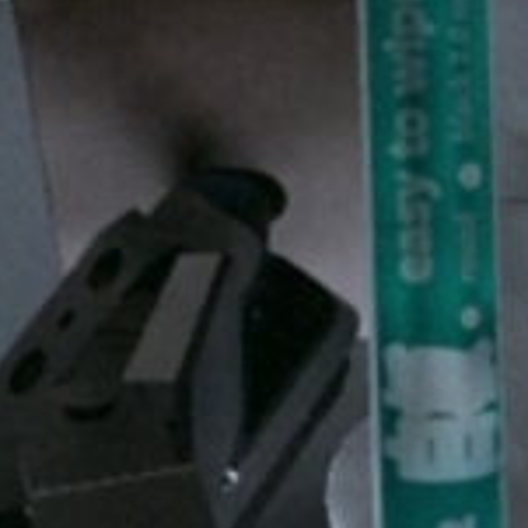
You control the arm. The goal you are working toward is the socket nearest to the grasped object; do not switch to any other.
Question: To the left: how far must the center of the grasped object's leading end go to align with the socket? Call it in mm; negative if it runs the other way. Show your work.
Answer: Leading end at [220, 204], socket at [231, 201]
Gap along the axis ≈ 1.6 mm
Pushed straight in, it lands at [220, 195]
Its miss has a component of 11.7 px to the left
Scale that way ≈ 6.53 px/mm
Offset = 11.7 / 6.53 = 1.8 mm
Answer: -1.8
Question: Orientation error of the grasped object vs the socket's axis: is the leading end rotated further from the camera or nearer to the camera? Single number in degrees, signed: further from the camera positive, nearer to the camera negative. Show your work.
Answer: Leading end at [220, 204]
10 mm back along its center line: [213, 258]
If it were straight, that would be at [220, 258]
The difference has a component of 0.7 px further from the camera
At about 3.89 px/mm, that's 0.7 / 3.89 = 0.2 mm
Its back end leans asin(0.2 / 10) = 1° that way, so its leading end points nearer to the camera
Answer: -1
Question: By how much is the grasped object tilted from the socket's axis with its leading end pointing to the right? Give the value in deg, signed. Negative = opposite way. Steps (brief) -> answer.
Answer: Leading end at [220, 204]
10 mm back along its center line: [213, 258]
If it were straight, that would be at [220, 258]
The difference has a component of 6.9 px to the left
At about 6.83 px/mm, that's 6.9 / 6.83 = 1.0 mm
Its back end leans asin(1.0 / 10) = 6° that way, so its leading end points to the right
Answer: 6
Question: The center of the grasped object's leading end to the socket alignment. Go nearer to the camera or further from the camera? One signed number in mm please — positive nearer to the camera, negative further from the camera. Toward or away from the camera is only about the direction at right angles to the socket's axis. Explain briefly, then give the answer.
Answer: Leading end at [220, 204], socket at [231, 201]
Gap along the axis ≈ 1.6 mm
Pushed straight in, it lands at [220, 195]
Its miss has a component of 6.2 px nearer to the camera
Scale that way ≈ 3.94 px/mm
Offset = 6.2 / 3.94 = 1.6 mm
Answer: -1.6
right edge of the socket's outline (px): [287, 201]
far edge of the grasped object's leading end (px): [220, 234]
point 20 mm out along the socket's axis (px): [232, 312]
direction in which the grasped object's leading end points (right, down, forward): [0.01, -0.74, 0.67]
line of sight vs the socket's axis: 53°
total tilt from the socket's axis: 6°
